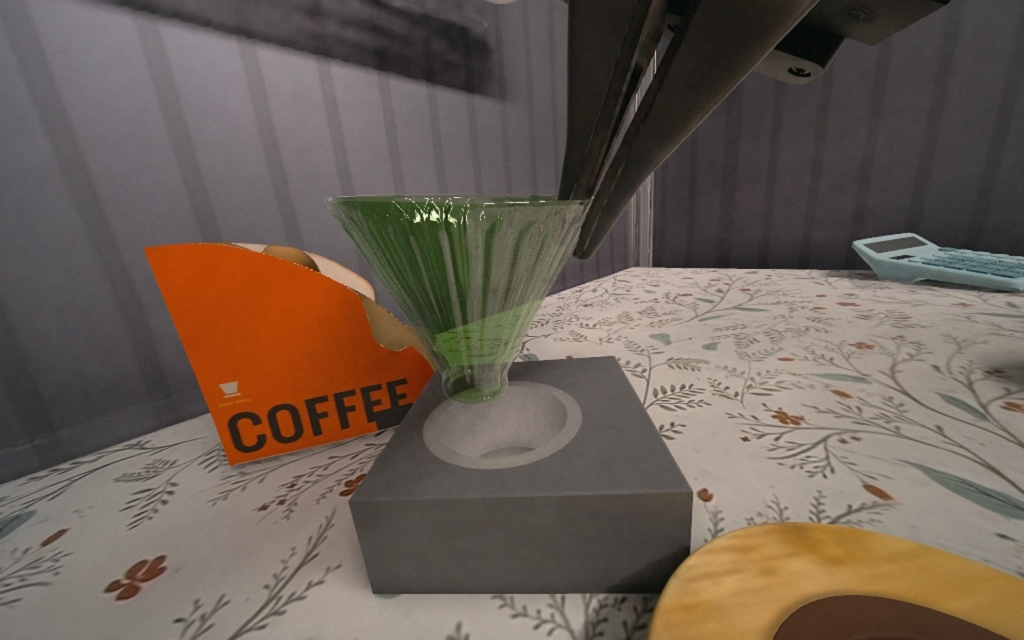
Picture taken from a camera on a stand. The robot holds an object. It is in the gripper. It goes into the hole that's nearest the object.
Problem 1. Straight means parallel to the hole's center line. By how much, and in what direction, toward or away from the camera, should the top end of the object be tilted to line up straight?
6° away from the camera
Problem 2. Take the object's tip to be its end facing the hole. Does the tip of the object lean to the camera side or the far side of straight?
It leans to the far side, by 6°.
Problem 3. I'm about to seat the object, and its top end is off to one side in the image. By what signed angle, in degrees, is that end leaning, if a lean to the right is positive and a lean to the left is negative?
5°
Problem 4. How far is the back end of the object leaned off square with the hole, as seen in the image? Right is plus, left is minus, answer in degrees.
5°
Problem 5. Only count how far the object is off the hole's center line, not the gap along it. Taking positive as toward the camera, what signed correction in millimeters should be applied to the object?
+23.3 mm
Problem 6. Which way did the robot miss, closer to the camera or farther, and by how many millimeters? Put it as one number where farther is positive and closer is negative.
+23.3 mm
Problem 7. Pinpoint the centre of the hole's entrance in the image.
x=502, y=415
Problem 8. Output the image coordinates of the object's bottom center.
x=475, y=386
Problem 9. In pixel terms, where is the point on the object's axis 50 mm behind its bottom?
x=471, y=279
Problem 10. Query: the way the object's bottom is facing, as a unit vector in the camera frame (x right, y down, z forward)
[0.00, 0.93, 0.36]
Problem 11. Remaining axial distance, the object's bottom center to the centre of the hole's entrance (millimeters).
3.3 mm
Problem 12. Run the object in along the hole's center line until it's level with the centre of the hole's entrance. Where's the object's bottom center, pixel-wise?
x=476, y=392
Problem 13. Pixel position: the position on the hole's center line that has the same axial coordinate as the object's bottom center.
x=501, y=408
